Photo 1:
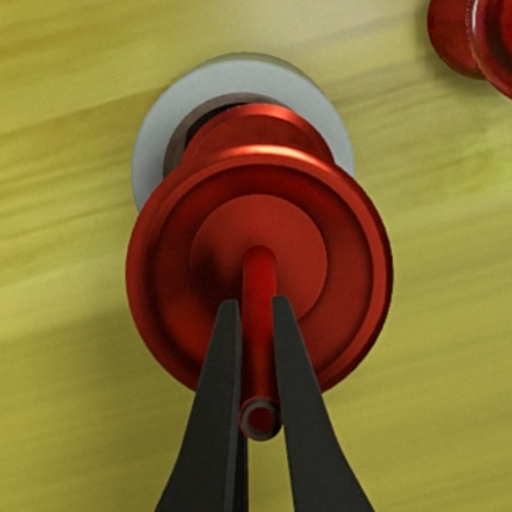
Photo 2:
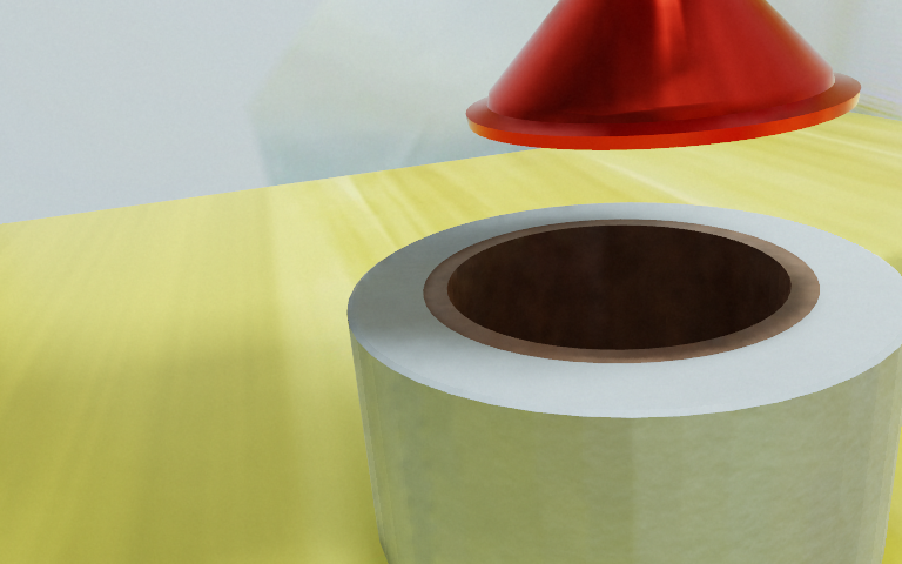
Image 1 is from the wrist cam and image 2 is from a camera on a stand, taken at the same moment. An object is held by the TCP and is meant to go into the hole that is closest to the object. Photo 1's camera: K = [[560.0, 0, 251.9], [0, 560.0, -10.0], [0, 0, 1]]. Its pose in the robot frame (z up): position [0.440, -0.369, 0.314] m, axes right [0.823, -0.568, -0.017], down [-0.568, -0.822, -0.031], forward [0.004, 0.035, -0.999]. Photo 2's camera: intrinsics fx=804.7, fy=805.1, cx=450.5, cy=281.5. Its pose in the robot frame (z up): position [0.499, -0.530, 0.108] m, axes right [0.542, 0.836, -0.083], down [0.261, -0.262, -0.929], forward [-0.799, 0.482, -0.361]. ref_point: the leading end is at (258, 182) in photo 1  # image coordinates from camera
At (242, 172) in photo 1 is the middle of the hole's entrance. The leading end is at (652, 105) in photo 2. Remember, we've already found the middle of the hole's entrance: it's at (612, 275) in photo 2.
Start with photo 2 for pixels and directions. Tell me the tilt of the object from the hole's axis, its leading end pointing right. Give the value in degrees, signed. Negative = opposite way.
1
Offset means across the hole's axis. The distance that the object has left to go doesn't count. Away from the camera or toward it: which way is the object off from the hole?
toward
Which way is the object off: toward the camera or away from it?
Toward the camera, 6.3 mm.
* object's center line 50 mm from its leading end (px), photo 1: (258, 235)
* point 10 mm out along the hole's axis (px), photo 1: (241, 179)
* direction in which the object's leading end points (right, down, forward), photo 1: [0.01, 0.01, 1.00]
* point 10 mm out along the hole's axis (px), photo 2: (611, 227)
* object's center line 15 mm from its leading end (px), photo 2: (650, 15)
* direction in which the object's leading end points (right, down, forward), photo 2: [0.11, 0.92, 0.37]
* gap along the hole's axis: 34.1 mm
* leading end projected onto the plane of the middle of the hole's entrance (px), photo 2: (650, 287)
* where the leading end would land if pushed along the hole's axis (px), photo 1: (258, 159)
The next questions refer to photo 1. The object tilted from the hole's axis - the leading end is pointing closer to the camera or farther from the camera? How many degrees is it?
closer, 1 deg
